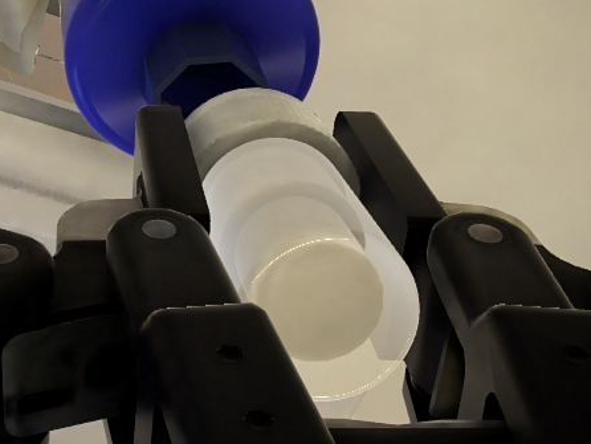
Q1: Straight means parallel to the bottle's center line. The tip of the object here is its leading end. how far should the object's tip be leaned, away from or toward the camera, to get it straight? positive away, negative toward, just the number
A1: -13°
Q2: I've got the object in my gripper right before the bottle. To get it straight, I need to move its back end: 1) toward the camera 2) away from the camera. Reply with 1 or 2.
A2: 2
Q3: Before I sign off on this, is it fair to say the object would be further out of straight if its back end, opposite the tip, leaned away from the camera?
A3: No
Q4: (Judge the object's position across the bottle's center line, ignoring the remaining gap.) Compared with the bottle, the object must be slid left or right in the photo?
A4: Left
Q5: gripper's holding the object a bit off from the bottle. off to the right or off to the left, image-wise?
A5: to the right
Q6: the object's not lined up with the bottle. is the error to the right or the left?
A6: to the right
